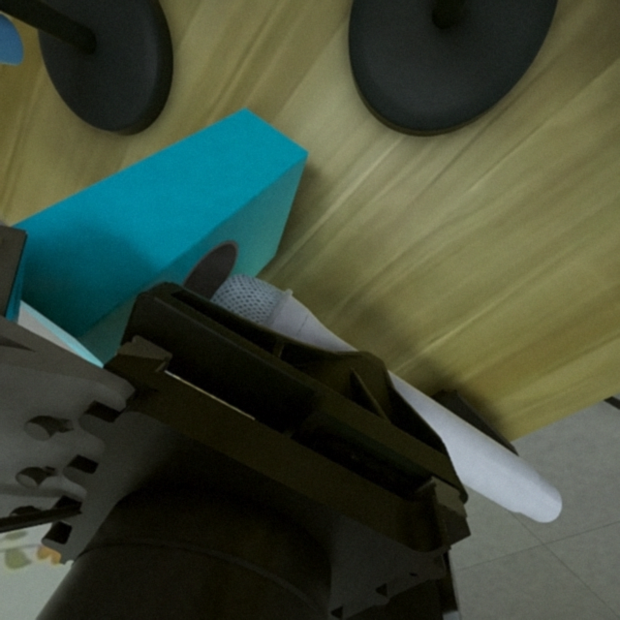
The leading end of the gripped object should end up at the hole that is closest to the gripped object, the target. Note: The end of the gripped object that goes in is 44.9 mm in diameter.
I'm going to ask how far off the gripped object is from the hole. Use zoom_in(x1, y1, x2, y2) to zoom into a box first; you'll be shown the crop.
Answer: zoom_in(110, 220, 290, 400)
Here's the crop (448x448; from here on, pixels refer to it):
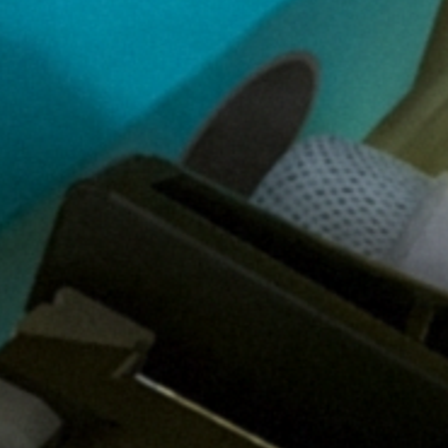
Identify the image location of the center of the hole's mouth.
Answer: x=245, y=152
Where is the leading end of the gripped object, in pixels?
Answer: x=264, y=193
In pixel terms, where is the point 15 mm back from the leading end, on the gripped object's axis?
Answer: x=323, y=230
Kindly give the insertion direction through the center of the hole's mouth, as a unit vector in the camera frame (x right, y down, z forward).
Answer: [-0.82, -0.58, 0.01]
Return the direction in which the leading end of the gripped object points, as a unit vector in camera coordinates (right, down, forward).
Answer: [-0.84, -0.54, -0.08]
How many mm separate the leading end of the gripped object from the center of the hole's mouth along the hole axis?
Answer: 8.5 mm
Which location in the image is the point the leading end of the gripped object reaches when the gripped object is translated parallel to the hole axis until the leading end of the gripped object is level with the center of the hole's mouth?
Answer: x=233, y=171
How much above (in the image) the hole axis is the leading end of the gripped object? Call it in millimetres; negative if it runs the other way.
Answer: -4.9
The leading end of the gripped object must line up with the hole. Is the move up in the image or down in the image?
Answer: Up
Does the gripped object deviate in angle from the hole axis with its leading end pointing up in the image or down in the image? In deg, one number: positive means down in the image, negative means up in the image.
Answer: 3
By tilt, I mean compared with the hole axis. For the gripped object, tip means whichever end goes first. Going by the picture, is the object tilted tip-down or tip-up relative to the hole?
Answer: tip-down
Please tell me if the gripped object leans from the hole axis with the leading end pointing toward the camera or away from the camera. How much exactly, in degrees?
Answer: Toward, 5 degrees
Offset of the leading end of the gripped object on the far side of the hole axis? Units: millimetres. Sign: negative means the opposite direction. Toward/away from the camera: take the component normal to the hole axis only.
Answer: 2.0
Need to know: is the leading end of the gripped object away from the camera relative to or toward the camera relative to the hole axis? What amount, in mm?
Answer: Away, 2.0 mm
